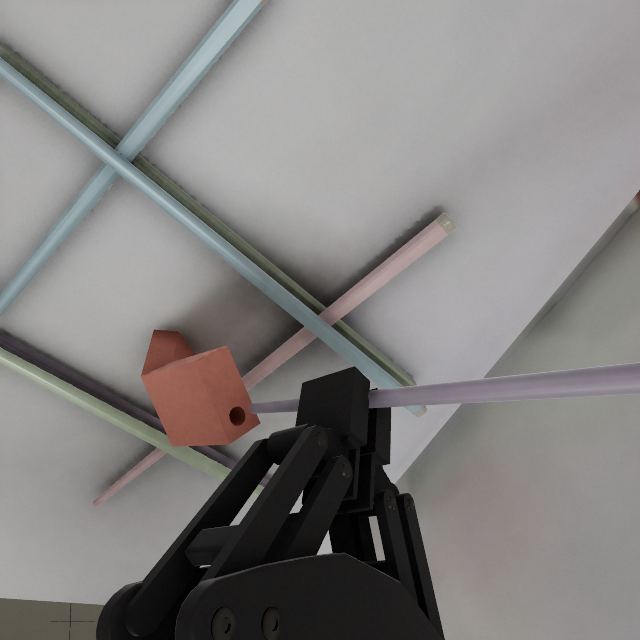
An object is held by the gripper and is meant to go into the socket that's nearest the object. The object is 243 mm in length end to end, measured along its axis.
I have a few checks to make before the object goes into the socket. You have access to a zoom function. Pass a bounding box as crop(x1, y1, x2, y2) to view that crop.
crop(220, 350, 330, 460)
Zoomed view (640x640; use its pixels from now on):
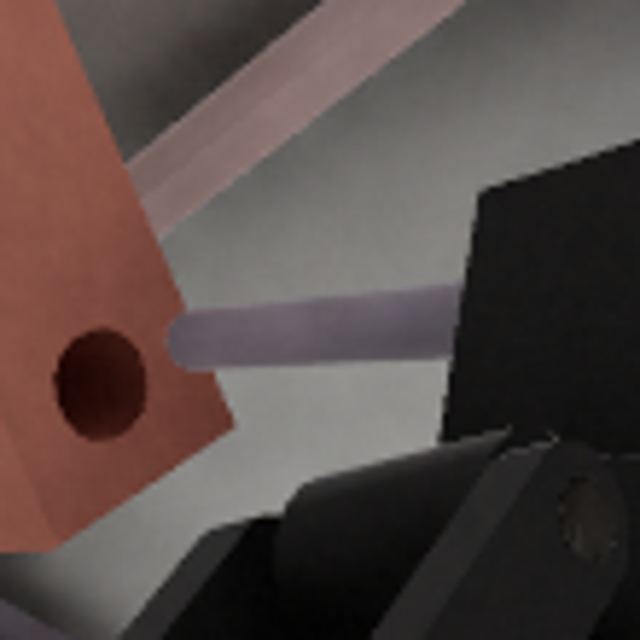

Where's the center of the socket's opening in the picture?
(101, 384)

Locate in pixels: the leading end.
(179, 341)

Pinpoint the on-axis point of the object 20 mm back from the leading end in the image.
(429, 321)

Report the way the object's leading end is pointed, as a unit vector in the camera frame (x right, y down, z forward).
[-0.76, 0.17, 0.63]

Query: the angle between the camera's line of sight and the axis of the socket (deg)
34 deg

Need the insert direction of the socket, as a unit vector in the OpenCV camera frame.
[-0.68, 0.20, 0.70]

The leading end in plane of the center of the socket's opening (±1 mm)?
No

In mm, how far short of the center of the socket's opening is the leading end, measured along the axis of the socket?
8.3 mm

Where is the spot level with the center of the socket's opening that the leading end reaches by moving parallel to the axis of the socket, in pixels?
(99, 351)

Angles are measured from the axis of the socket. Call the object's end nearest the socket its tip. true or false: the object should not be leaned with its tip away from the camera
false

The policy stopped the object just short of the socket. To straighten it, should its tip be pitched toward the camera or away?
Its tip should be pitched away from the camera.

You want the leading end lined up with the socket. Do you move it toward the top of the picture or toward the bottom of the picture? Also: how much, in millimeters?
Down, 2.0 mm

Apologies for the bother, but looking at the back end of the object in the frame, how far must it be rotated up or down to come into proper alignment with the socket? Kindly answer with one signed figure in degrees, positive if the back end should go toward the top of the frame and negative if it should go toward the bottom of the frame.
+2°

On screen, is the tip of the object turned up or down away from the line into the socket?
up
